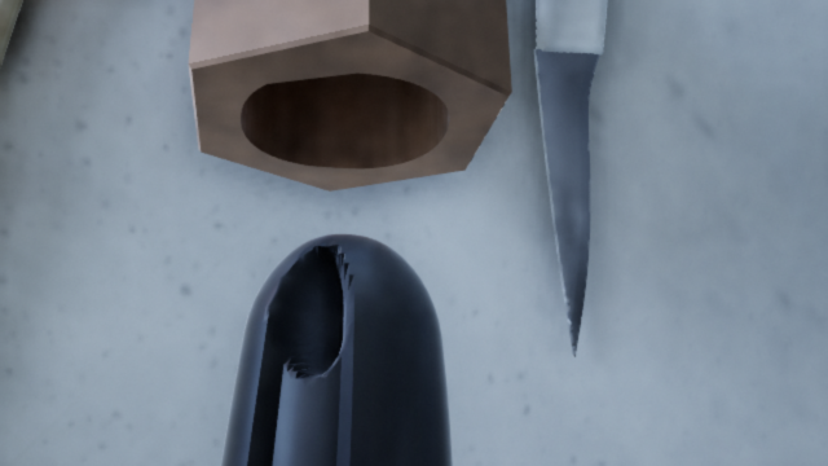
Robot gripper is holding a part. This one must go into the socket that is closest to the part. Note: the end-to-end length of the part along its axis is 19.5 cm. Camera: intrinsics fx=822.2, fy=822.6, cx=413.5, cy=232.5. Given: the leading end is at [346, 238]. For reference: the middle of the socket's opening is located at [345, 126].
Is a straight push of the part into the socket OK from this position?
Not yet. Move the part 13.3 mm to the far side. Then guide it straight in.
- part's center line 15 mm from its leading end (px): [341, 365]
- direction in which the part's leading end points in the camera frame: [0.01, -0.95, 0.32]
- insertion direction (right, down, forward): [-0.01, -0.94, 0.35]
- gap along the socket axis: 21.9 mm
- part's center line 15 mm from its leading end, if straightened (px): [344, 364]
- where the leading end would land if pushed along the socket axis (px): [348, 77]
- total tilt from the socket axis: 2°
